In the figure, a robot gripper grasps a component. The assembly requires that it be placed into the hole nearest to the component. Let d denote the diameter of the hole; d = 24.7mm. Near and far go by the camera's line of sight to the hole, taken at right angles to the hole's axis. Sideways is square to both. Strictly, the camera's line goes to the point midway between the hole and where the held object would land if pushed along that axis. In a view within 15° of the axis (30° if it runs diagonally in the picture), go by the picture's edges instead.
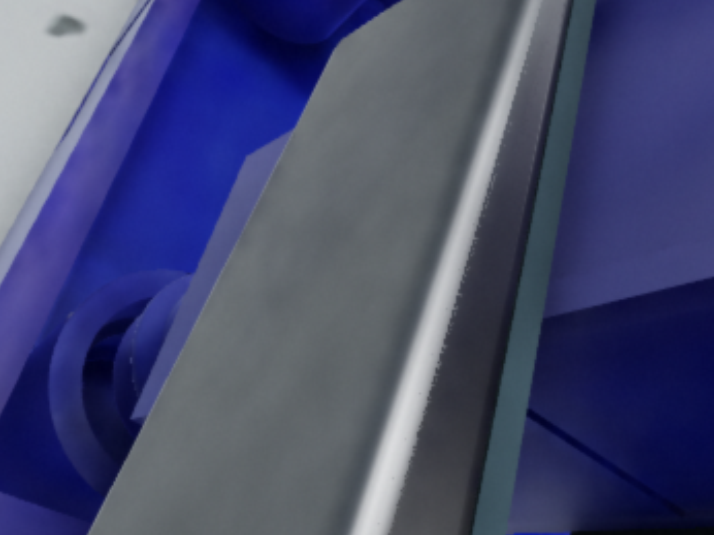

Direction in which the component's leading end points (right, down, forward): [-0.69, 0.29, 0.67]
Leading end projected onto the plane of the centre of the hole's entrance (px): [177, 387]

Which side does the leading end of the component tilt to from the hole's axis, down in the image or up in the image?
Up

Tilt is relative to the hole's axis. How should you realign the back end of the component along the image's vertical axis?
Tilt it up
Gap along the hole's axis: 3.2 mm
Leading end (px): [188, 379]

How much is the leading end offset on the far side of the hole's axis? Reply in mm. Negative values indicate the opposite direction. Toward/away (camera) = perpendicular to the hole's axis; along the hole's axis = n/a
-0.3

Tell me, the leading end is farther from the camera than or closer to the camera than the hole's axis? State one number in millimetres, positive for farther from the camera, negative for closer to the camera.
-0.3
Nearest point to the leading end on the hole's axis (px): [191, 379]

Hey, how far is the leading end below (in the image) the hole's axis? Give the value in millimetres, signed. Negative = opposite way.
-0.2
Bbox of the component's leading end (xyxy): [109, 298, 258, 465]
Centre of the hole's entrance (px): [180, 387]
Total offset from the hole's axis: 0.4 mm
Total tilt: 10°
